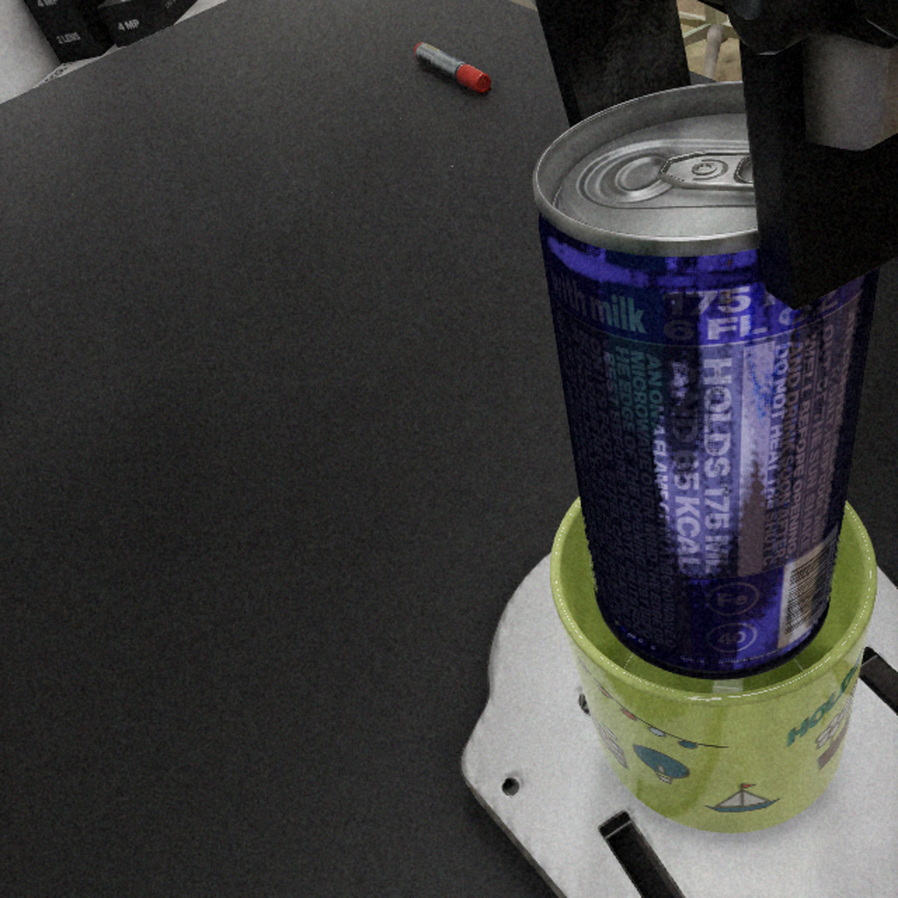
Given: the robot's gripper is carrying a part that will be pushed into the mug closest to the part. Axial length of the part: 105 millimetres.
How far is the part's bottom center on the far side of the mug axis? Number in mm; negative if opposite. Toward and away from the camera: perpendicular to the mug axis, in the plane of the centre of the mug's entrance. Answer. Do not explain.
-26.3

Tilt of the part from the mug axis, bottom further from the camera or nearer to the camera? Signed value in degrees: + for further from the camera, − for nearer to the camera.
-4.8

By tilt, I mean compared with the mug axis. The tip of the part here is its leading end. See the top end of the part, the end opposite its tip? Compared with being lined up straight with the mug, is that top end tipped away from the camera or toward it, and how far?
Away from the camera, 4.8 degrees.

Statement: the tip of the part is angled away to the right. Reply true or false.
false

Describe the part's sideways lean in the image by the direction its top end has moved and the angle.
Right, 2.1°
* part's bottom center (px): [707, 582]
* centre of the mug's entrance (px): [703, 556]
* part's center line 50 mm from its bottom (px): [706, 420]
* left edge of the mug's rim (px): [558, 561]
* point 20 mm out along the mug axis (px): [700, 512]
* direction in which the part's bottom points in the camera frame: [0.21, 0.73, 0.66]
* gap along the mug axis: 27.5 mm
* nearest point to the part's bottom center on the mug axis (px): [699, 493]
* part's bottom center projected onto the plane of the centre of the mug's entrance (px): [711, 642]
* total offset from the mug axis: 26.3 mm
